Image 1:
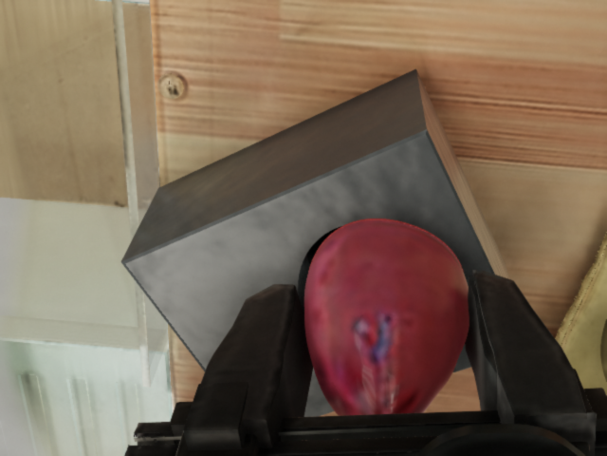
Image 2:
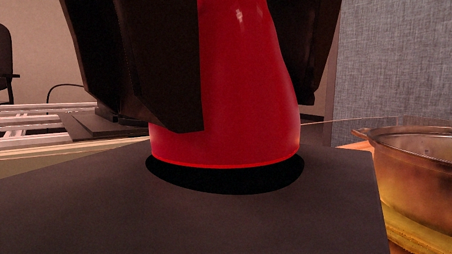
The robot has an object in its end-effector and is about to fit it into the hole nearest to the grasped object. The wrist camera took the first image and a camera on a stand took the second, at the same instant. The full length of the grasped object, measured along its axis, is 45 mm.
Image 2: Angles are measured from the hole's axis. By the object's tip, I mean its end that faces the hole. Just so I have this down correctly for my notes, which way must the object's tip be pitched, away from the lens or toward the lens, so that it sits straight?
Away
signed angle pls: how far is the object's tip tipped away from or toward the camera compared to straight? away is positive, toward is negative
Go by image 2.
-3°
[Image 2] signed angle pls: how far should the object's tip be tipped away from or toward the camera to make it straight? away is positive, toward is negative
+3°
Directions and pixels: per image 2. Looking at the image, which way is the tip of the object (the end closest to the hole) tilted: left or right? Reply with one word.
right
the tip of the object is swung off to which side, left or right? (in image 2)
right
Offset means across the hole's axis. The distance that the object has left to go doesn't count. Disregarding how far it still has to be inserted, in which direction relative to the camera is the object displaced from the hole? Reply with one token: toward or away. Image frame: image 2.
away
